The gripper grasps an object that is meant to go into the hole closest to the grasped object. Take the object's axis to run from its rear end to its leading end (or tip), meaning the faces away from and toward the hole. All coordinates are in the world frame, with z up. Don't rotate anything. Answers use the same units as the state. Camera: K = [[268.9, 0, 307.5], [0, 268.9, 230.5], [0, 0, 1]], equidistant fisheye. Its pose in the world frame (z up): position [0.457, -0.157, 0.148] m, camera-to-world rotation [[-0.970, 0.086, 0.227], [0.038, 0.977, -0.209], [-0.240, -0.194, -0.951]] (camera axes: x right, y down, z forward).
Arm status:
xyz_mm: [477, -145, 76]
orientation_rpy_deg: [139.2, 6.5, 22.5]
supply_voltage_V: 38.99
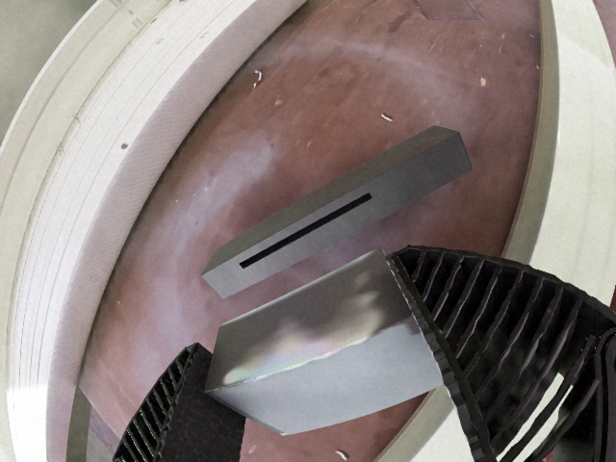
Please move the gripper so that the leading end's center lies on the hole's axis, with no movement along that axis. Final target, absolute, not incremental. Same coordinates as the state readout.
[475, -149, 79]
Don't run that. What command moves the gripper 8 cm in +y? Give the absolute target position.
[477, -65, 76]
